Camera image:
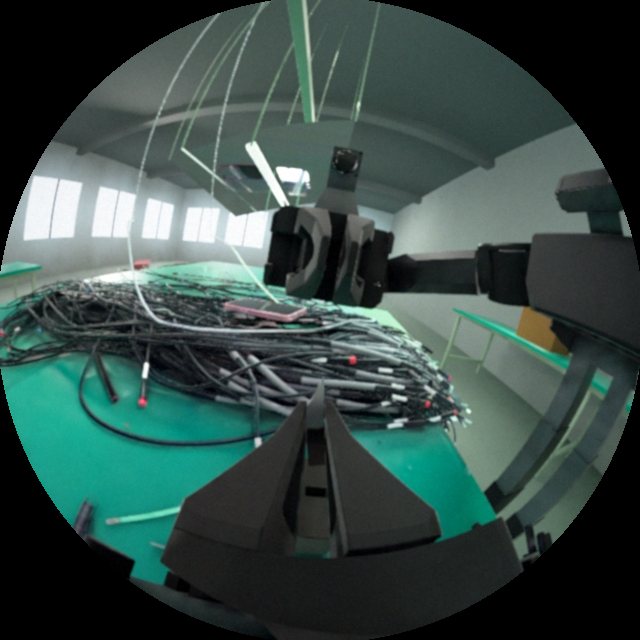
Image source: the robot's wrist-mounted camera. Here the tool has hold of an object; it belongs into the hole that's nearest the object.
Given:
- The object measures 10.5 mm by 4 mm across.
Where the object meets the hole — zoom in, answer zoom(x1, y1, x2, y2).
zoom(260, 410, 360, 510)
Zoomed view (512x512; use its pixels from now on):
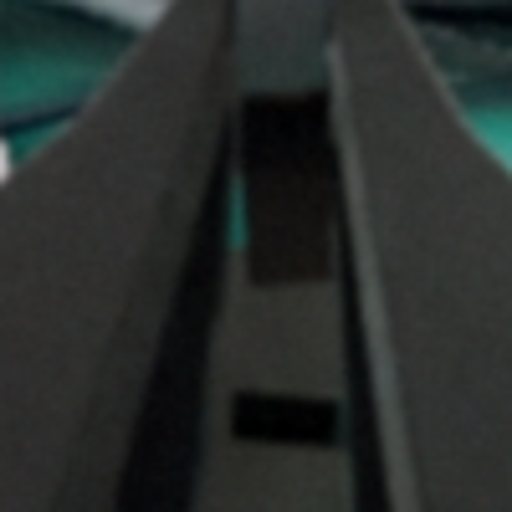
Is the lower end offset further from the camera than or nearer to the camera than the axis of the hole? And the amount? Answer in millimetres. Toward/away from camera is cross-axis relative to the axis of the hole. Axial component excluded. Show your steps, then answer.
Lower end at (291, 276), hole at (289, 419)
Gap along the axis ≈ 22.9 mm
Pushed straight in, it lands at (259, 375)
Its miss has a component of 33.9 px further from the camera
Scale that way ≈ 6.19 px/mm
Offset = 33.9 / 6.19 = 5.5 mm
So: Further, 5.5 mm
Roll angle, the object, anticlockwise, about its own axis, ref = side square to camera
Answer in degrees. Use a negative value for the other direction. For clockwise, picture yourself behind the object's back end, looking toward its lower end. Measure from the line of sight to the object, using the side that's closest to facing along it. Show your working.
Across its lower end, its midline runs from (246, 280) to (337, 272)
Square to the camera, that would run from (246, 277) to (337, 275)
So it's rolled about 5° anticlockwise
So: 5
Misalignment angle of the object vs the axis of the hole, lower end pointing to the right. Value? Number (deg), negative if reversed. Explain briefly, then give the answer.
Lower end at (291, 276)
30 mm back along its center line: (287, 110)
If it were straight, that would be at (345, 100)
The difference has a component of 51.3 px to the left
At about 10.15 px/mm, that's 51.3 / 10.15 = 5.1 mm
Its back end leans asin(5.1 / 30) = 10° that way, so its lower end points to the right
So: 10
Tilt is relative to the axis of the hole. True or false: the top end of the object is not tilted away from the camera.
True
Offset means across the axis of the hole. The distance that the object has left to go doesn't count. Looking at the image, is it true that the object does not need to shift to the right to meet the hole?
No
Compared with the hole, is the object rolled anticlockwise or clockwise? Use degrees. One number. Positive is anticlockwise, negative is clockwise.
7
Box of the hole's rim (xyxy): [229, 388, 347, 450]
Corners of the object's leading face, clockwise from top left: (245, 266), (334, 259), (339, 285), (247, 293)
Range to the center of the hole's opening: 15.5 cm
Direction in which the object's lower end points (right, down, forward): [0.00, 0.95, 0.32]
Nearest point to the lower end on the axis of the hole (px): (325, 324)
